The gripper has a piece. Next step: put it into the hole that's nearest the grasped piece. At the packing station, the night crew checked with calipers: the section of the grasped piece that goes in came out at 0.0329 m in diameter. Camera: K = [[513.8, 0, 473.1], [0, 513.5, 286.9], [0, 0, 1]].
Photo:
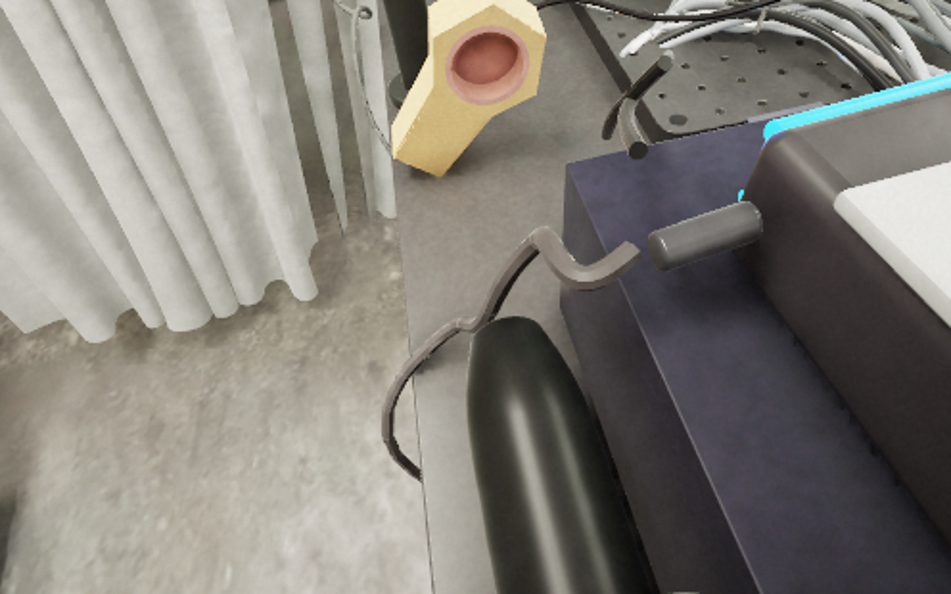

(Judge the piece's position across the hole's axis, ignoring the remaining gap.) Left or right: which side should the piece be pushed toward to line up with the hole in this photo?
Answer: right

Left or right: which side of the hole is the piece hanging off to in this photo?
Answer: left

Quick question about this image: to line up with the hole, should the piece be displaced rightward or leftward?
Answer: It should be displaced rightward.

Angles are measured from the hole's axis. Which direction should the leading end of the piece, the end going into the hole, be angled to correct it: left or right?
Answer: right

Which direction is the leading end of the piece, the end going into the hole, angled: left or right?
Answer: left

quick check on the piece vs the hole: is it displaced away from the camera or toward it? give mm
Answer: away from the camera, 3.3 mm
